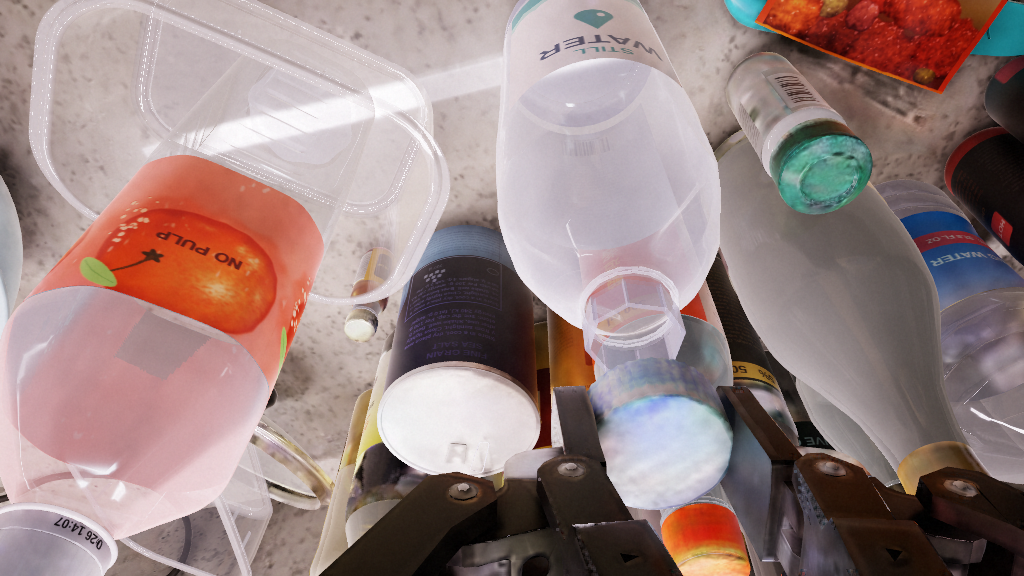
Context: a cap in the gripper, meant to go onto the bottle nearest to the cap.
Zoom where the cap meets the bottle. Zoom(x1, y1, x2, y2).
zoom(510, 200, 810, 500)
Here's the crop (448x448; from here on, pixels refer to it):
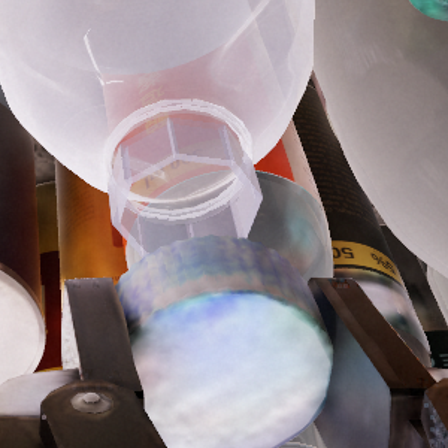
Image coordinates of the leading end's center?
(206, 322)
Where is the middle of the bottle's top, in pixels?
(186, 210)
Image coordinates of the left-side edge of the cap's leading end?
(102, 342)
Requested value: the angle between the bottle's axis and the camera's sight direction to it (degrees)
42°
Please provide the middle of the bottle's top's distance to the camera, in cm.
19.9 cm
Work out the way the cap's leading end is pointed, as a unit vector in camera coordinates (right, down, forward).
[0.00, -0.46, 0.89]
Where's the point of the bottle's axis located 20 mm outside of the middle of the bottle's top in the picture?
(202, 288)
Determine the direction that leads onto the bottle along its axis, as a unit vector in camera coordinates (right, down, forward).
[0.01, -0.60, 0.80]
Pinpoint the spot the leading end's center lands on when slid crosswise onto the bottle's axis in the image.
(214, 348)
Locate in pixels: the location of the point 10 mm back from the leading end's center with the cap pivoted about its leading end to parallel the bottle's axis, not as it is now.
(216, 372)
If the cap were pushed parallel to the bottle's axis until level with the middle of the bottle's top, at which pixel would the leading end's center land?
(179, 186)
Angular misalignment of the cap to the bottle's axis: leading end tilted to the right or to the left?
Left
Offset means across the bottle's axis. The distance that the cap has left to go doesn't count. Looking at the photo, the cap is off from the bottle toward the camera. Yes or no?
Yes
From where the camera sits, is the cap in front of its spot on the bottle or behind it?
in front
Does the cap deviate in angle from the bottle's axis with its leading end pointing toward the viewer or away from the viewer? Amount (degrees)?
Away, 10°
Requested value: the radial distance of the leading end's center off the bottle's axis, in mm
6 mm
